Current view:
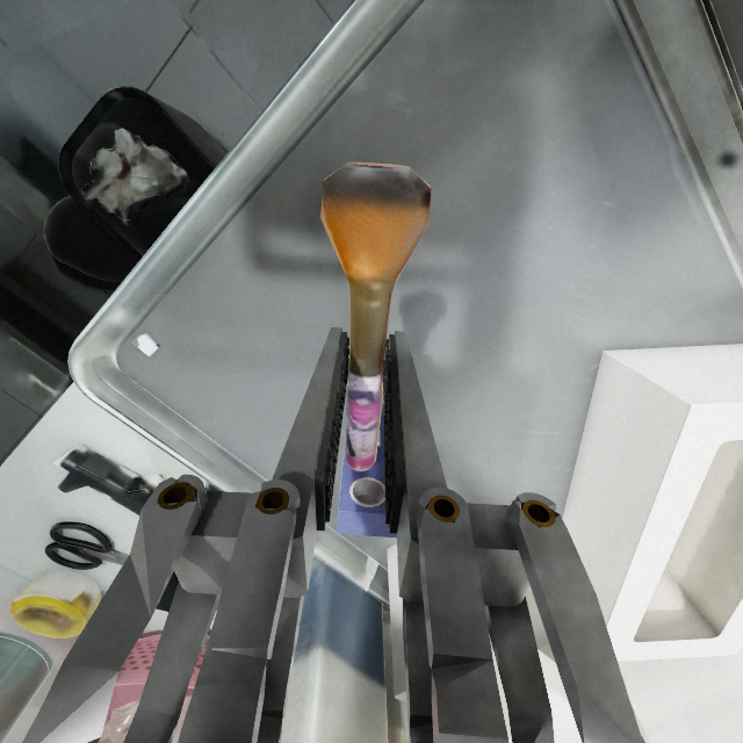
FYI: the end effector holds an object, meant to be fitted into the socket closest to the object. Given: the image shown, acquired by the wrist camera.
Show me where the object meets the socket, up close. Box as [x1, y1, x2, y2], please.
[280, 380, 440, 540]
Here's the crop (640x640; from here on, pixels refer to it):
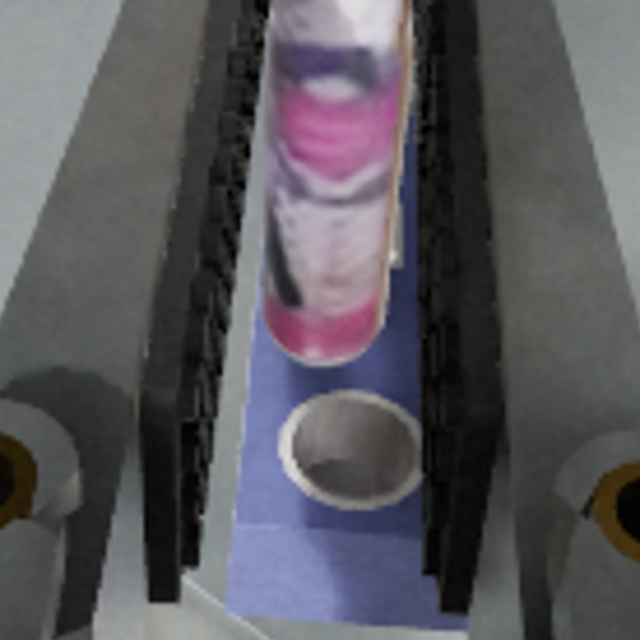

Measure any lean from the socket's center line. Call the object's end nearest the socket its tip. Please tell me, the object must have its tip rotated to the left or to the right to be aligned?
To the left.

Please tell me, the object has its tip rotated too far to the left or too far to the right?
Too far to the right.

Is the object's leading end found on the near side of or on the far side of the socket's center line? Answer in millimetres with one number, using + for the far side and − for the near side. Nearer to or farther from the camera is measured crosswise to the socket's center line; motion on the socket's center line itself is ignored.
1.7

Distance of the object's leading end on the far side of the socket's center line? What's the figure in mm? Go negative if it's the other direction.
1.7

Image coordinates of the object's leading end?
x=322, y=331

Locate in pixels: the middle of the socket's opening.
x=354, y=448

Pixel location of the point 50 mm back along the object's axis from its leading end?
x=337, y=84

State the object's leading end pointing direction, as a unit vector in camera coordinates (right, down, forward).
[-0.06, 0.73, 0.68]

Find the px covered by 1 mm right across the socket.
6.8

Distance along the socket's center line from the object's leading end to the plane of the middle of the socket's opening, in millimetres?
25.7 mm

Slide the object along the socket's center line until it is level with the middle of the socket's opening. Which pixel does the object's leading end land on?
x=306, y=428
